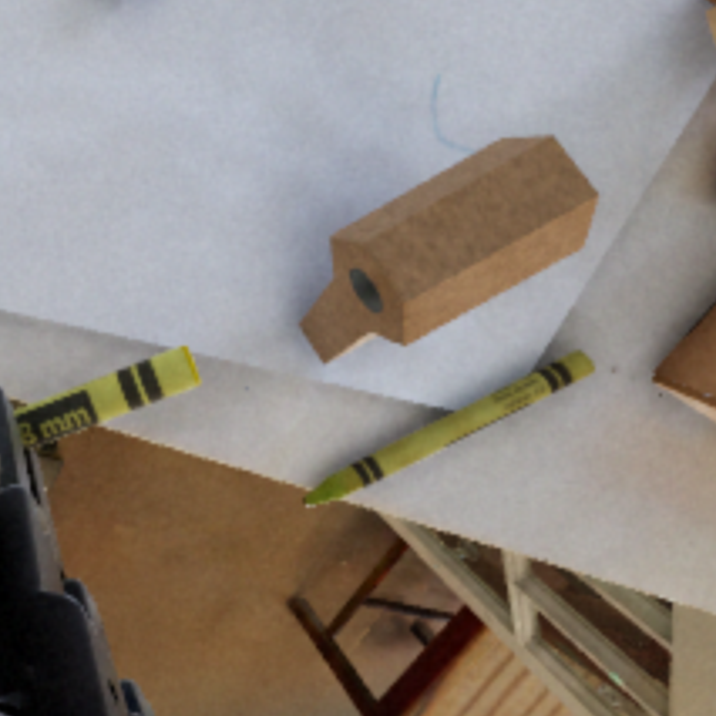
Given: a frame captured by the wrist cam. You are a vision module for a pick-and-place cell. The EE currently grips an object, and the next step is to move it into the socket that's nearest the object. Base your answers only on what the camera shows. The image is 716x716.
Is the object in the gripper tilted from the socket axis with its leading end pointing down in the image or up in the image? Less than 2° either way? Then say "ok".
Down
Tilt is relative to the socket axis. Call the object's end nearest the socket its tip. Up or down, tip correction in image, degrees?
Up 8.8°
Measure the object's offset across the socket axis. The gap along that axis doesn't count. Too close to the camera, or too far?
Too close.
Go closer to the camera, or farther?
Farther.
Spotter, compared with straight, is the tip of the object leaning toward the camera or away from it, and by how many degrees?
Toward the camera, 4.8°
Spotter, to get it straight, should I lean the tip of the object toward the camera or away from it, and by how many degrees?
Away from the camera, 4.8°
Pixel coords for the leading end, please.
(194, 364)
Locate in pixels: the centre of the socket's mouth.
(365, 290)
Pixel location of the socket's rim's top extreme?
(353, 271)
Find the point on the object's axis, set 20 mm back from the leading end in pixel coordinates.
(93, 402)
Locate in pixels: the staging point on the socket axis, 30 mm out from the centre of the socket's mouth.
(227, 368)
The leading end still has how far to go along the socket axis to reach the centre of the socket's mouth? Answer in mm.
36.2 mm
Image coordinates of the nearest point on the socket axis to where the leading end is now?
(199, 384)
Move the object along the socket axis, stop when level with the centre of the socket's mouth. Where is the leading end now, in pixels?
(370, 264)
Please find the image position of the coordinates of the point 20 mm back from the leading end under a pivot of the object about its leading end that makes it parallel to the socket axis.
(99, 417)
